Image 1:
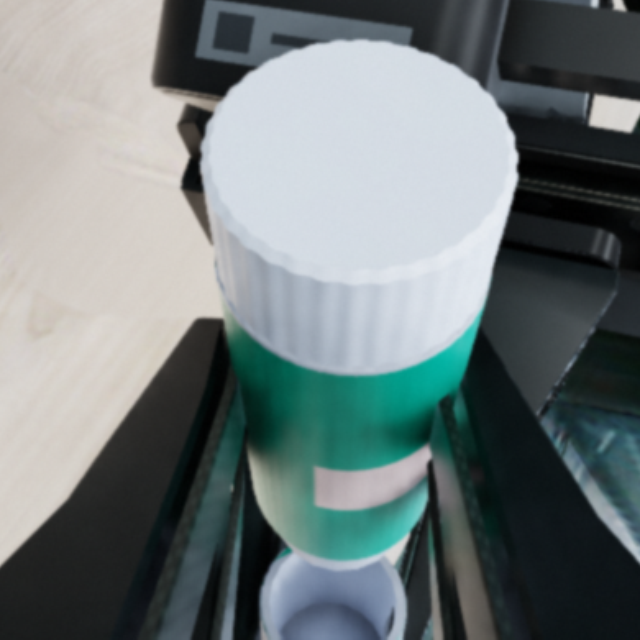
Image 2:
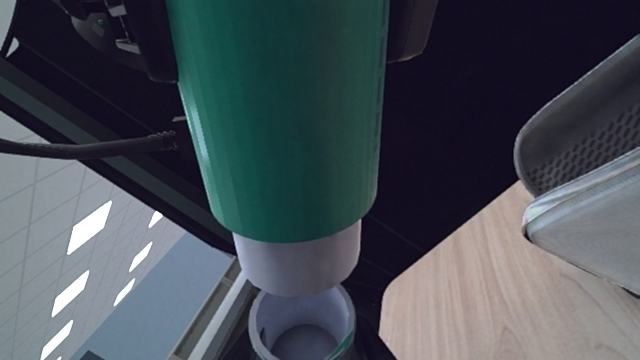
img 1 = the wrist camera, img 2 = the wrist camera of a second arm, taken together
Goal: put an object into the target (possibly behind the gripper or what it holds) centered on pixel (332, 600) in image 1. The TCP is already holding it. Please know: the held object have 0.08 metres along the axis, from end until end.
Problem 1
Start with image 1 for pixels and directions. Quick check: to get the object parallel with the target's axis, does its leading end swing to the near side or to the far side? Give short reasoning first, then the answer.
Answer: If it were straight, the object would be seen about 28° from end-on
It's seen about 19° from end-on
Its rear end leans 28 - 19 = 9° to the near side, so its leading end points to the far side
=> Near side

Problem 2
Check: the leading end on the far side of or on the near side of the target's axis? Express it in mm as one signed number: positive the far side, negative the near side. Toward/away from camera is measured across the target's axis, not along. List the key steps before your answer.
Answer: Image 1: leading end at (339, 500), target at (332, 600)
Image 2: leading end at (299, 247), target at (302, 314)
Let g be the gap along the axis, d the offset away from image 1's camera, and s the offset to the right in image 1
s ≈ 0.1 mm
In image 1 it looks 13.7 mm out along the axis: 0.37 g + 0.93 d = 13.7
In image 2 it looks 10.5 mm out along the axis: 0.44 g - 0.89 d - 0.12 s = 10.5
Solving: g = 29.7 mm, d = 2.9 mm
=> 2.9

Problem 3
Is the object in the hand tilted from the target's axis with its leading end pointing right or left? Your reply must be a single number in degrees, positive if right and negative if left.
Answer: 0
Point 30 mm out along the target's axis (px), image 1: (337, 517)
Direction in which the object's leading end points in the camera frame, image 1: [0.04, 0.56, 0.83]
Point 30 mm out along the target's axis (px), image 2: (296, 232)
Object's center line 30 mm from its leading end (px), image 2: (282, 64)
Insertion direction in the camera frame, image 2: [0.00, 0.74, 0.68]
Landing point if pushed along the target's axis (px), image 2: (304, 326)
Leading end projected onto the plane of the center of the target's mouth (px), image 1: (334, 584)

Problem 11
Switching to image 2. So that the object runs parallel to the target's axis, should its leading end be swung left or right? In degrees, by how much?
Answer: Left, 1°

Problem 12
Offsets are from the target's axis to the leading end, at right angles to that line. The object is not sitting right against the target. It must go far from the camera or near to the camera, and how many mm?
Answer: Far from the camera, by 2.8 mm.

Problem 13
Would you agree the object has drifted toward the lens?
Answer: Yes

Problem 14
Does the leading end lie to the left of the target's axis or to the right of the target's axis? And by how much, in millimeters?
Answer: Right, 0.3 mm
